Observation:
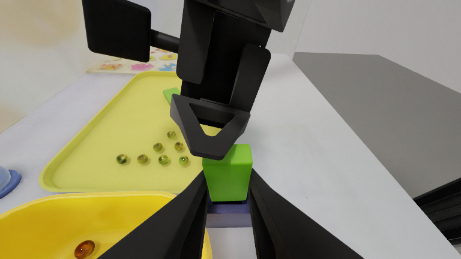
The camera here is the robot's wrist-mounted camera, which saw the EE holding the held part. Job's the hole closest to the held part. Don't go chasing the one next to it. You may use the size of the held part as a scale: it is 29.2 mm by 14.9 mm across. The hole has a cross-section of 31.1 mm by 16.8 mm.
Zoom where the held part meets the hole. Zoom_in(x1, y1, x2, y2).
zoom_in(170, 140, 270, 240)
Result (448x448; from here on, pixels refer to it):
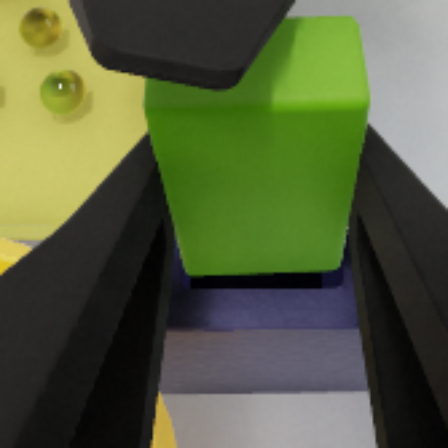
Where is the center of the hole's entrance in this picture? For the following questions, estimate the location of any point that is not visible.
[262, 243]
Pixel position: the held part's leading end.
[262, 236]
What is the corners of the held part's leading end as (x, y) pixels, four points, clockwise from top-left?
[188, 201], [333, 196], [341, 273], [184, 279]
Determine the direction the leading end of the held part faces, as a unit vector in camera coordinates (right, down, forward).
[0.00, 0.70, 0.71]
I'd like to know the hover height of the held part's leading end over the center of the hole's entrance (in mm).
3 mm
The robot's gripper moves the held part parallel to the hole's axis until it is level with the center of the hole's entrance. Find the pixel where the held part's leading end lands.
[261, 243]
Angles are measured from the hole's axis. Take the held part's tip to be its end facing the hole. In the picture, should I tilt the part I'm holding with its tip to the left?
Yes
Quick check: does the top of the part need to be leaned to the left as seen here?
No.
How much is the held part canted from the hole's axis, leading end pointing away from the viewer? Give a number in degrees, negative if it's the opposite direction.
1
